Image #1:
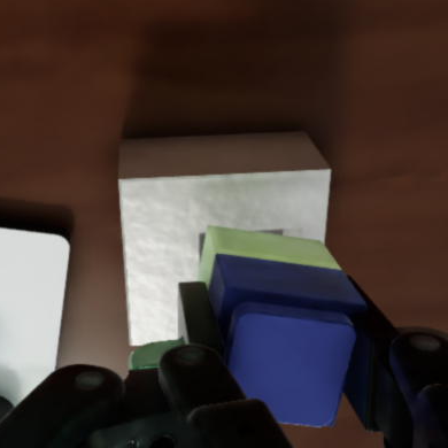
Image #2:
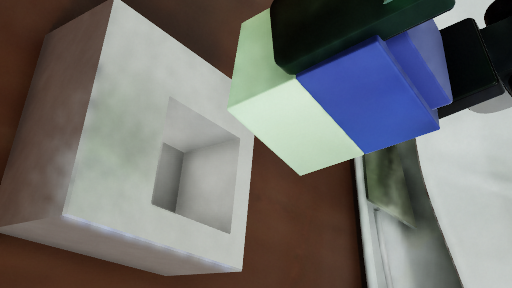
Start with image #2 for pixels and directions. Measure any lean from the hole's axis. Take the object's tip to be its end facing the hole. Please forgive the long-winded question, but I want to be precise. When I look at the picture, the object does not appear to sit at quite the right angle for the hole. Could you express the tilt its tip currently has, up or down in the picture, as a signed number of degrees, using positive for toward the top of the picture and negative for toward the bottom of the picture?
-6.5°
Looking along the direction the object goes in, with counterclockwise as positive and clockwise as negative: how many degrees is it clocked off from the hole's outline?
-11.2°
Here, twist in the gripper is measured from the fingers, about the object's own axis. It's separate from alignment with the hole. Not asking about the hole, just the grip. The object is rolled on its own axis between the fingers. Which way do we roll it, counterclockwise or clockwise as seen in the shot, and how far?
Counterclockwise, 10.1°
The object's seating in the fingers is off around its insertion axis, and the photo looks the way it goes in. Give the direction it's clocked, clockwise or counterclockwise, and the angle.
clockwise, 10.1°
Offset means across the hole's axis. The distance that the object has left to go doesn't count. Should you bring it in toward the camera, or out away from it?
In toward the camera
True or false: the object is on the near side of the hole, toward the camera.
False
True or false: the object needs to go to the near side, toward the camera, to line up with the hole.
True
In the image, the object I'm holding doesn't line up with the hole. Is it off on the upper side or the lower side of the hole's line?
upper
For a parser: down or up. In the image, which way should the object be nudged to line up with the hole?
down
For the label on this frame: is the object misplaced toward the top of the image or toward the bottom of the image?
Top
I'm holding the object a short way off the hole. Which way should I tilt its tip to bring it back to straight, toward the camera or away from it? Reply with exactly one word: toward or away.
away
